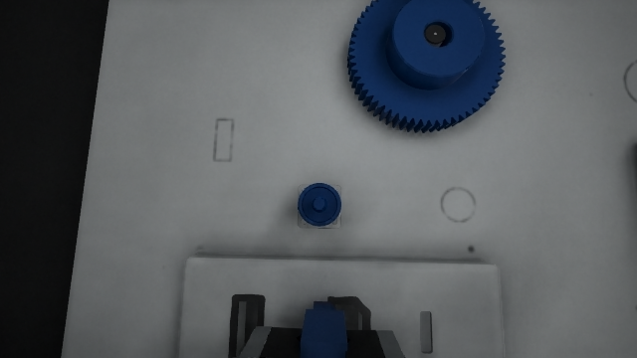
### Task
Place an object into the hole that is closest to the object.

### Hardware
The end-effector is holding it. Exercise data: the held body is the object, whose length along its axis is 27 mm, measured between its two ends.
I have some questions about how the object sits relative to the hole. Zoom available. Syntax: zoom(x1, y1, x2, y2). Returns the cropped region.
zoom(230, 208, 380, 358)
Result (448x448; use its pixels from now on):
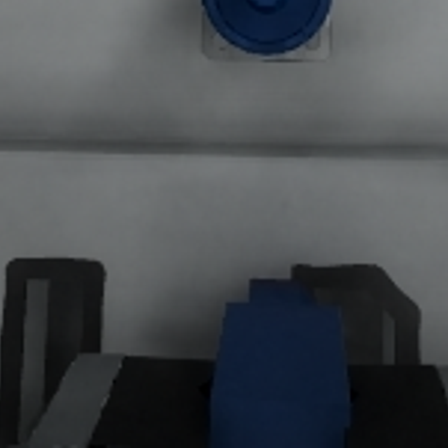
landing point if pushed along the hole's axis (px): (282, 345)
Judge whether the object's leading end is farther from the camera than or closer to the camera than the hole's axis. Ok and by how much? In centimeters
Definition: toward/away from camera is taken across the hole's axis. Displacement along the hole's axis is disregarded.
0.4 cm closer
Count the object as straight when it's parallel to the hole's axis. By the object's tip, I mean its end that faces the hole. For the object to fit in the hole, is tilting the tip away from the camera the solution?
Yes
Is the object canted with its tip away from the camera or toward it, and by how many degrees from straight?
Tip toward the camera, 7°
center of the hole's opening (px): (354, 370)
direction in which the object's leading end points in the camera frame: [0.04, 0.00, 1.00]
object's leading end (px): (282, 349)
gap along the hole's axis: 0.1 cm
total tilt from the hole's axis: 7 deg
